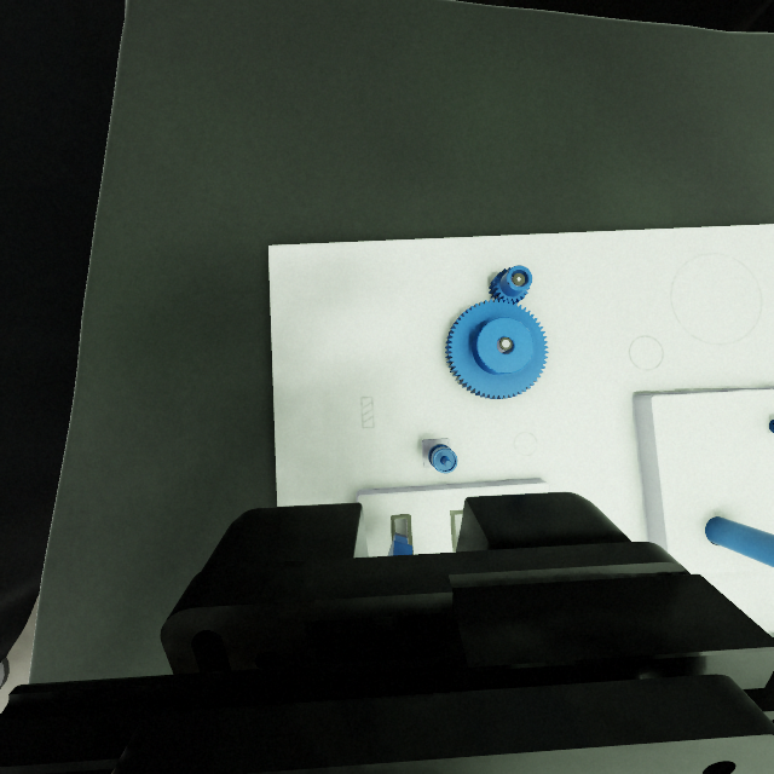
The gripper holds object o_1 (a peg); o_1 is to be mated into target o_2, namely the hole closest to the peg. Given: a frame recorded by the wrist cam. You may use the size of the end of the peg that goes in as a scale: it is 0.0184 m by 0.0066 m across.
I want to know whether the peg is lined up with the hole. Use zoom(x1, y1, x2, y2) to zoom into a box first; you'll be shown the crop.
zoom(330, 490, 460, 620)
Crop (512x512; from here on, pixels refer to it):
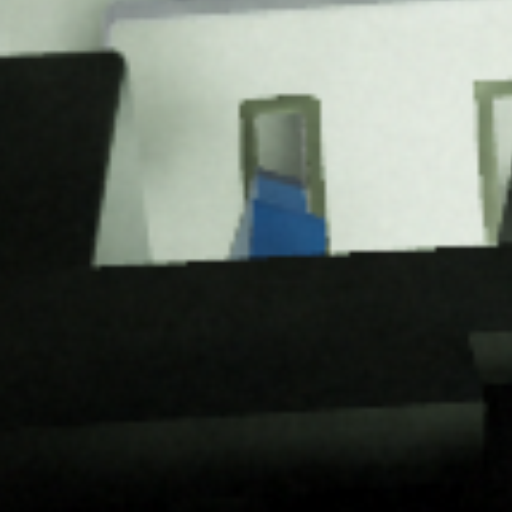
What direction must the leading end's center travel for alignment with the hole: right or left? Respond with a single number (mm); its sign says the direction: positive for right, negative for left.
+4.5
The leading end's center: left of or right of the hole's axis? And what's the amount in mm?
Left, 4.5 mm
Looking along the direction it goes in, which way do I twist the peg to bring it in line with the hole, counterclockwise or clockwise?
Twist it 20° counterclockwise.
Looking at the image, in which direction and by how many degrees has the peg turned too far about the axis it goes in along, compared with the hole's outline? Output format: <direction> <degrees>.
clockwise 20
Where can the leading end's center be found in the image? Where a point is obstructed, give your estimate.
(259, 235)
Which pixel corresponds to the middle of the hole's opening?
(283, 179)
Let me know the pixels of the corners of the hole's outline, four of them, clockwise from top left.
(254, 115), (304, 111), (312, 244), (262, 247)
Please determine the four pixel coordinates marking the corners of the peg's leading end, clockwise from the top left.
(256, 166), (303, 179), (262, 304), (215, 291)
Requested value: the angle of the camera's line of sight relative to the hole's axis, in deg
23 deg
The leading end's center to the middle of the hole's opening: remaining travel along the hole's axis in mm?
19.9 mm
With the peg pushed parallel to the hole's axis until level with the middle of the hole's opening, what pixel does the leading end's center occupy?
(252, 171)
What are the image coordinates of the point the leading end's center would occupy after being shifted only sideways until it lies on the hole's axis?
(294, 244)
